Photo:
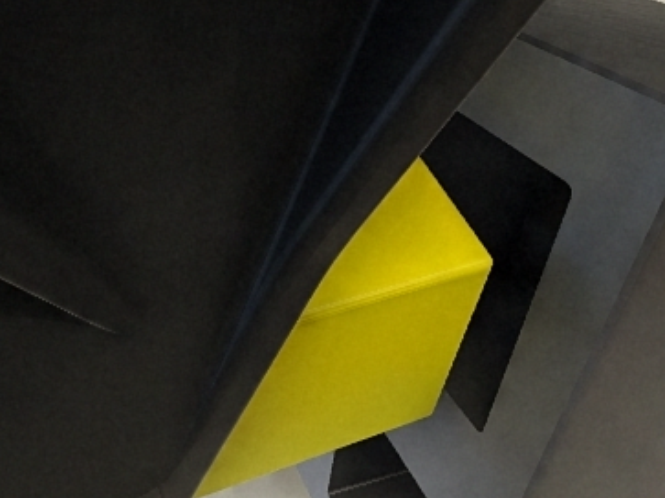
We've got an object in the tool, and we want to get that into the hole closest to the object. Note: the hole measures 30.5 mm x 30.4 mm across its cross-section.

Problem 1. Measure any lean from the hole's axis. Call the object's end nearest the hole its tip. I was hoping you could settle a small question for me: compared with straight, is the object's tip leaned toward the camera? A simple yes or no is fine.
Yes

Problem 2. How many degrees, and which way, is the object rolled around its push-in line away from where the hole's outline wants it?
15° clockwise.

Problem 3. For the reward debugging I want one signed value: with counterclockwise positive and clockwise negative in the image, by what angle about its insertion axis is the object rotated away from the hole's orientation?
-15°

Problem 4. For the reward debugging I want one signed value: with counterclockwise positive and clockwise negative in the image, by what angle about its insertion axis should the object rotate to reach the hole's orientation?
15°

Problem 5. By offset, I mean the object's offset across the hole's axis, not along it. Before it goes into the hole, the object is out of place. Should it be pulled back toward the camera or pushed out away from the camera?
Pulled back

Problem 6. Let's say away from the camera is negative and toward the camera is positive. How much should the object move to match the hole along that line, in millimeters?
+2 mm

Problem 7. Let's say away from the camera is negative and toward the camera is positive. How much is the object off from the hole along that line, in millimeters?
-2 mm

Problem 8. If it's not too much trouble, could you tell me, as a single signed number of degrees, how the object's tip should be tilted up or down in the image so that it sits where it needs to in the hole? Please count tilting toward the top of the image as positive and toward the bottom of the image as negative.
-8°

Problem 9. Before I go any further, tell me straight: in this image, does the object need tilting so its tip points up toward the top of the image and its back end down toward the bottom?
No

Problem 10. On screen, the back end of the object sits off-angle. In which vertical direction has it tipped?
Down
